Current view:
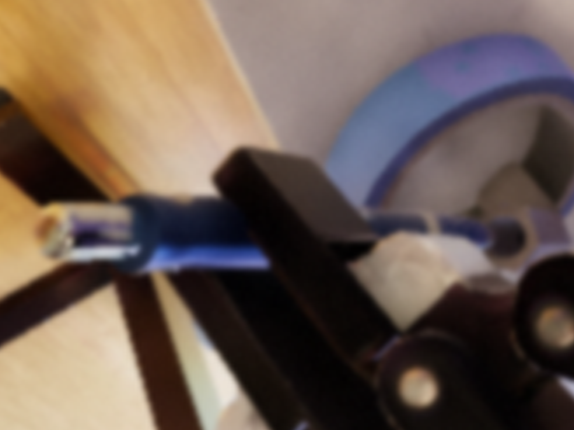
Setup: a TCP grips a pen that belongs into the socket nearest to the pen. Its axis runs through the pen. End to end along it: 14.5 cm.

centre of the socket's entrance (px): [504, 237]
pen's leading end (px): [490, 236]
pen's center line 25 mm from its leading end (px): [458, 236]
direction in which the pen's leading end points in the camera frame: [0.39, 0.11, 0.91]
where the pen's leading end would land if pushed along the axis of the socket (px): [499, 236]
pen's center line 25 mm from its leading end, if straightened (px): [458, 236]

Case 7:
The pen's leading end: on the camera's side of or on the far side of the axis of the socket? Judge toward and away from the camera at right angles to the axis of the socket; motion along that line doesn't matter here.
far side
